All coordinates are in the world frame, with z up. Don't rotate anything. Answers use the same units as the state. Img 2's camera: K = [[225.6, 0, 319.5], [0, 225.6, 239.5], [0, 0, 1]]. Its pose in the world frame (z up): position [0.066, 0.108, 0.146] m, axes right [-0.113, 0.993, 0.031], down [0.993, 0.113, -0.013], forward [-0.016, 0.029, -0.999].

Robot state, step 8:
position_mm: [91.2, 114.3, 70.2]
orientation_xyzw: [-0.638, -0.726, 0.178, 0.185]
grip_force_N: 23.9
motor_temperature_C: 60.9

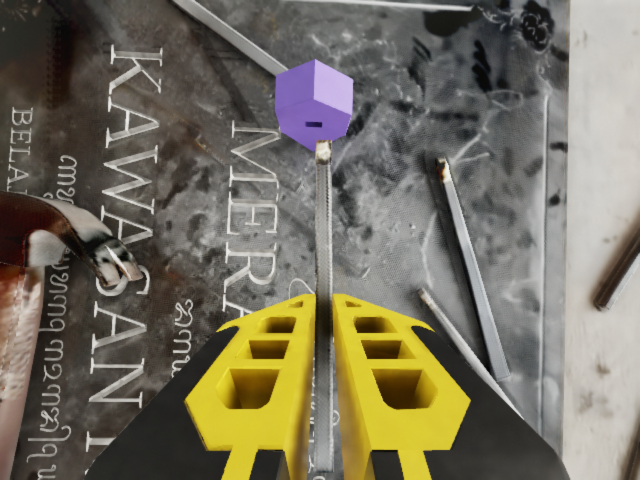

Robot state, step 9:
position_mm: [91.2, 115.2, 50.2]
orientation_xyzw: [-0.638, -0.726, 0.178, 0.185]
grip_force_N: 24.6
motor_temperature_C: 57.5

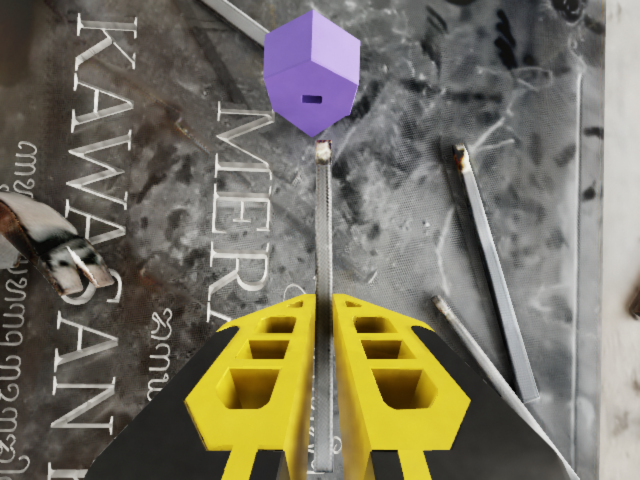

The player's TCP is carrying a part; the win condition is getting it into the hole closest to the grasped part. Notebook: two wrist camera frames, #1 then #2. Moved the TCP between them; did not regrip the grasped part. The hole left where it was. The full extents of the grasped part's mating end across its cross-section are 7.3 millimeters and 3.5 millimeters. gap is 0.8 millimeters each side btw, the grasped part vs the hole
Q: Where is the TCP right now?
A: [91.2, 115.2, 50.2]

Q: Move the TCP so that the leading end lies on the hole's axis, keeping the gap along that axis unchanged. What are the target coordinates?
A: [91.7, 109.4, 52.9]
